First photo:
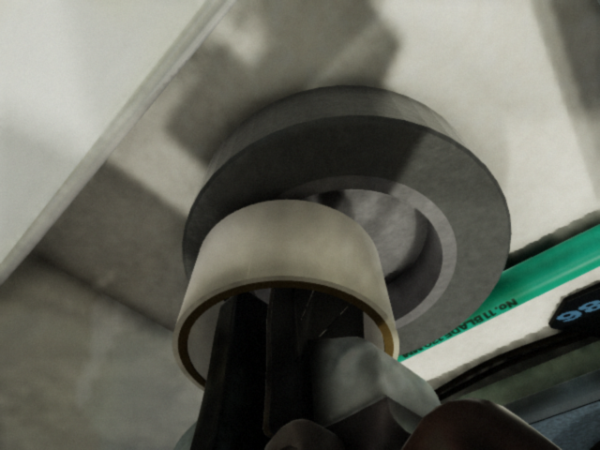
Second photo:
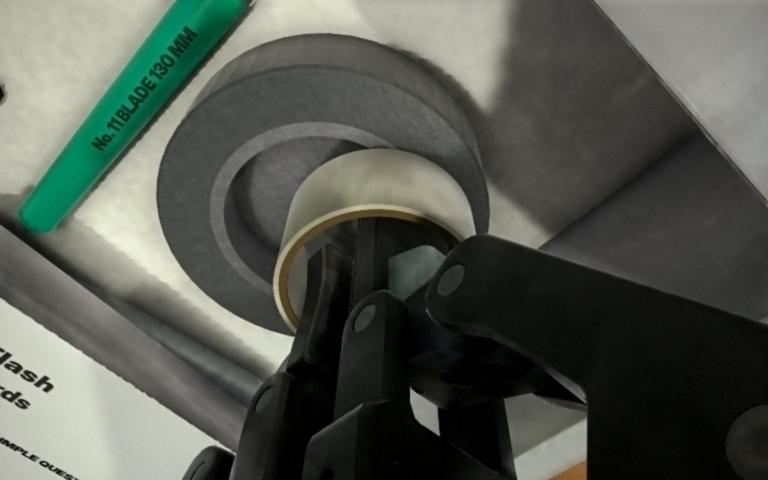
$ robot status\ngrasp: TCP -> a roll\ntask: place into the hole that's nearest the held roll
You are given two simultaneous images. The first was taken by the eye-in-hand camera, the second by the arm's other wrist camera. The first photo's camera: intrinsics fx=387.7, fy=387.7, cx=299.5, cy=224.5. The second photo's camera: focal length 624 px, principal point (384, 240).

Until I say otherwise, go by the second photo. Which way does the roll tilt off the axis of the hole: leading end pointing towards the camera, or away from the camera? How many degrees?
0.7° away
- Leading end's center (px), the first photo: (288, 275)
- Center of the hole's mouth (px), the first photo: (344, 272)
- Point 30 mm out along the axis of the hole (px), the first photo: (359, 380)
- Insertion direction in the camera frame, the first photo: [0.00, -0.59, 0.81]
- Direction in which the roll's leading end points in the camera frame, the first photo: [0.00, -0.60, 0.80]
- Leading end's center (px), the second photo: (380, 231)
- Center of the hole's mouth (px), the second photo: (323, 225)
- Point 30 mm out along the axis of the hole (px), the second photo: (310, 309)
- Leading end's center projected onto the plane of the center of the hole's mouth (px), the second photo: (380, 226)
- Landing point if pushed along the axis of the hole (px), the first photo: (289, 269)
